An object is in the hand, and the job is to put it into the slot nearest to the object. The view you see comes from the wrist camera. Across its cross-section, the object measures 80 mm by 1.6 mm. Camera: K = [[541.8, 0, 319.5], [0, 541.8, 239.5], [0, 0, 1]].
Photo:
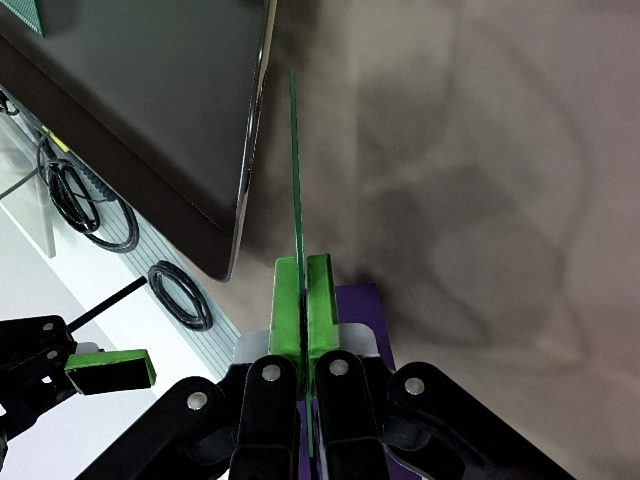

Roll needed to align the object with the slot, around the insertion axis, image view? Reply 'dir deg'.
ccw 2

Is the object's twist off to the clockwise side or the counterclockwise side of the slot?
clockwise

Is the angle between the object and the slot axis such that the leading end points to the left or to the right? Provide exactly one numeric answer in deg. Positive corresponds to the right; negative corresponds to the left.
0

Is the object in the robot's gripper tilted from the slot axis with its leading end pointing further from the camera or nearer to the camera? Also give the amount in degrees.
2 degrees nearer

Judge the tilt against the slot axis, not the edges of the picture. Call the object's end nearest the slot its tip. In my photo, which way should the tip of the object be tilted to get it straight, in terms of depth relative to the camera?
Away from the camera

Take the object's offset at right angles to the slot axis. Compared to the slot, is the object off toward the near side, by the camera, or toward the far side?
Toward the far side, 3.6 mm.
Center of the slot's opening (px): (309, 409)
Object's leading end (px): (307, 370)
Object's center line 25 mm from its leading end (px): (305, 333)
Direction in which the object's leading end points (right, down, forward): [0.02, 0.76, 0.65]
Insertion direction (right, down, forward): [0.02, 0.74, 0.67]
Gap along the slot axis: 25.3 mm
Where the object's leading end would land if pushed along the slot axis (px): (309, 402)
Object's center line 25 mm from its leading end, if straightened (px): (305, 335)
